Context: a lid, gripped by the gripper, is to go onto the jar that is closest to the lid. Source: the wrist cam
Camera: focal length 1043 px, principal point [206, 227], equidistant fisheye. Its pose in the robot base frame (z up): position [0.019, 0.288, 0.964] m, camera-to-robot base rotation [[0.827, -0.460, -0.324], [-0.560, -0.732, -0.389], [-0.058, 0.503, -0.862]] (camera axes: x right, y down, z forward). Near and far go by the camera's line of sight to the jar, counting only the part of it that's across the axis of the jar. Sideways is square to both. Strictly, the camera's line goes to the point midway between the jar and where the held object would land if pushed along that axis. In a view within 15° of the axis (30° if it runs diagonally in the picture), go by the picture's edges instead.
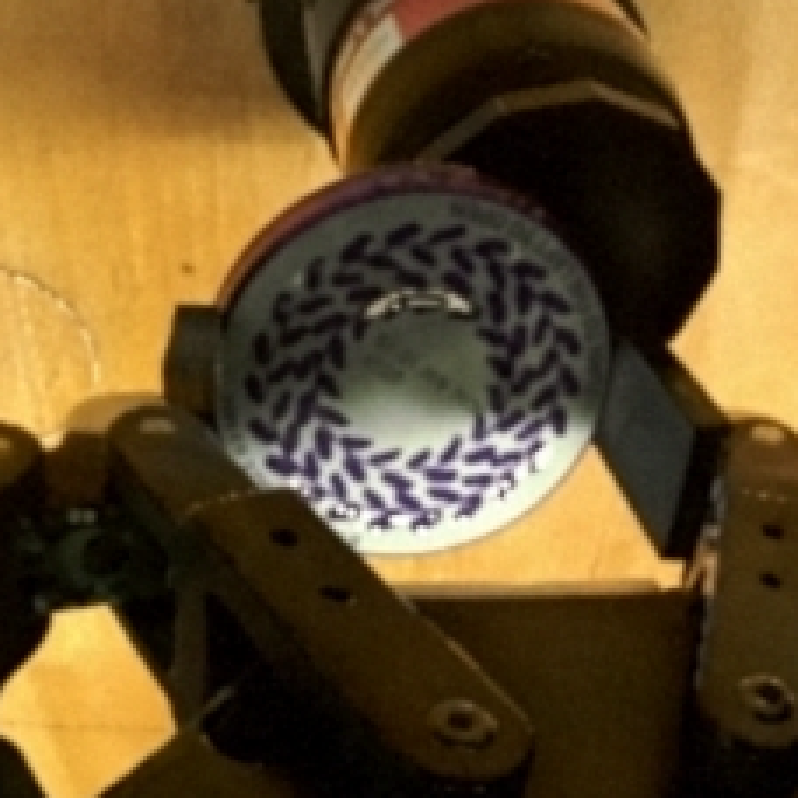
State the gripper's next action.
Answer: Tilt the lid's back end 7° left and 11° farther from the camera, pivoting on its leading end. Shift the lid 29.7 mm right and 0.8 mm closer to the camera. Then guide it straight on.
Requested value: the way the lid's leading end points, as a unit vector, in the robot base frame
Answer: [-0.16, -0.16, -0.97]
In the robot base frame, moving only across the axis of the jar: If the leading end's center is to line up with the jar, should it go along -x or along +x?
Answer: +x
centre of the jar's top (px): [563, 260]
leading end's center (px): [408, 362]
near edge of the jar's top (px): [524, 106]
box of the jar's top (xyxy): [389, 97, 723, 397]
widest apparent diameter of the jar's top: 343 px
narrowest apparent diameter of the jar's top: 284 px
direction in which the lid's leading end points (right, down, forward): [0.02, -0.30, 0.95]
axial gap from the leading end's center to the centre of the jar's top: 13.8 mm
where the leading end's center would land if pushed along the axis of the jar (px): [400, 314]
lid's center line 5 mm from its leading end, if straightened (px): [411, 381]
